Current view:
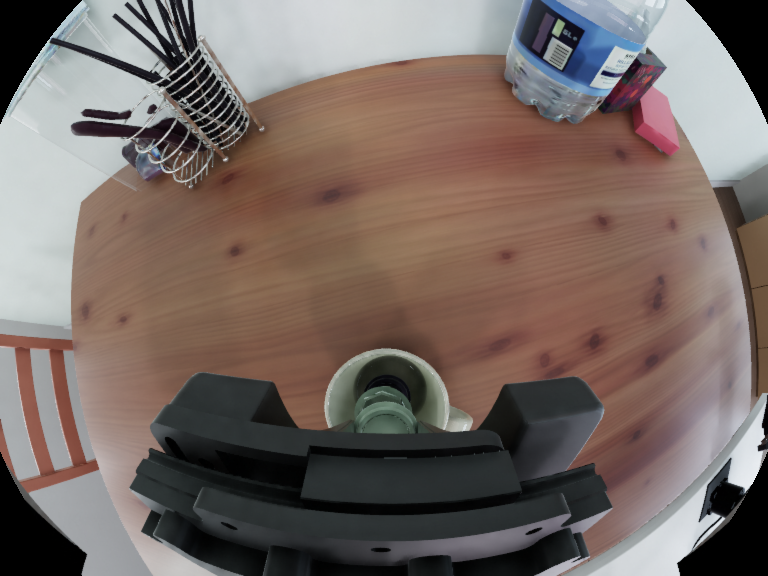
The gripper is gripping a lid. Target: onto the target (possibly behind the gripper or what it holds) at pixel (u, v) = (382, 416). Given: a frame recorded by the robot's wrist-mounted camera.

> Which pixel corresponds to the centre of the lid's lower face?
x=385, y=431

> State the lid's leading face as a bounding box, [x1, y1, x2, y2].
[353, 401, 418, 460]

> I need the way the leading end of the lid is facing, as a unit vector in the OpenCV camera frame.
[0.00, 0.14, 0.99]

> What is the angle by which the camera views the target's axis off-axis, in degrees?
17 degrees

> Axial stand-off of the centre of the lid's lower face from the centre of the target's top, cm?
1.5 cm

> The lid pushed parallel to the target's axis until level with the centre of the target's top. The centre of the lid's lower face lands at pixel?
x=387, y=423

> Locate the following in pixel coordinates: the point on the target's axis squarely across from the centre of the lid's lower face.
x=381, y=423

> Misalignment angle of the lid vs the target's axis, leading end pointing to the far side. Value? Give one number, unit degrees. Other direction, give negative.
0

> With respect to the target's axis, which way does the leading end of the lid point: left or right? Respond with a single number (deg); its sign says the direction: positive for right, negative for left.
-3

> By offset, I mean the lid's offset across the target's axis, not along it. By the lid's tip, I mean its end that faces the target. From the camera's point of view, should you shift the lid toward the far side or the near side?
The near side
